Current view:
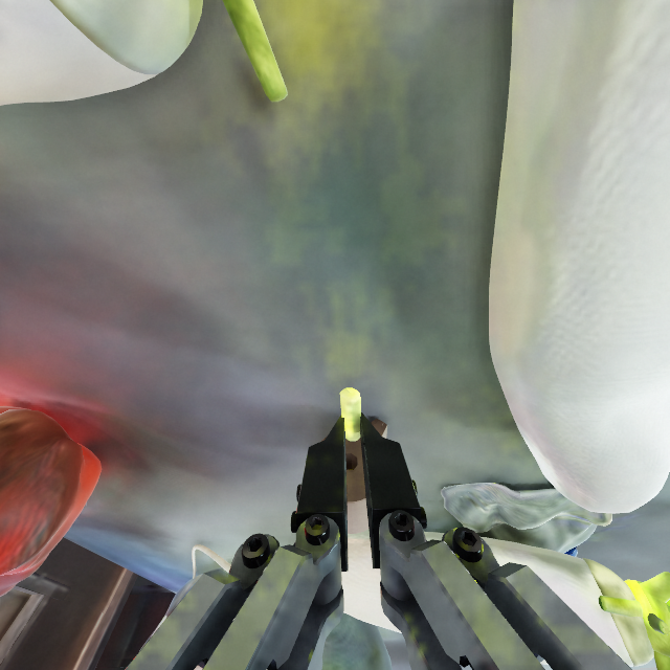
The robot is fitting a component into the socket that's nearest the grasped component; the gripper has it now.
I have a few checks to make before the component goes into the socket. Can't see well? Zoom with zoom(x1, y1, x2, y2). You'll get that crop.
zoom(270, 360, 420, 510)
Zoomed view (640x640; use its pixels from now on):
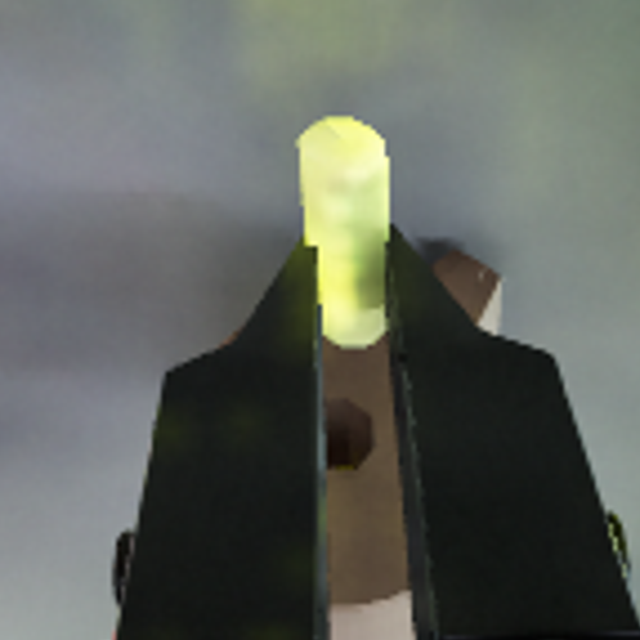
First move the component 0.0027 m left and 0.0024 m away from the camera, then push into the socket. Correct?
Yes. It's already straight, so go ahead.
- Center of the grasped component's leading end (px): [353, 323]
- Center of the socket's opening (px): [335, 434]
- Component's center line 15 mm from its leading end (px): [348, 235]
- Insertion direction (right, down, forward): [0.06, 0.82, 0.57]
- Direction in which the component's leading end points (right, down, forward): [0.07, 0.82, 0.57]
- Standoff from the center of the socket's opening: 0.0266 m
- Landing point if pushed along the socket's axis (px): [358, 451]
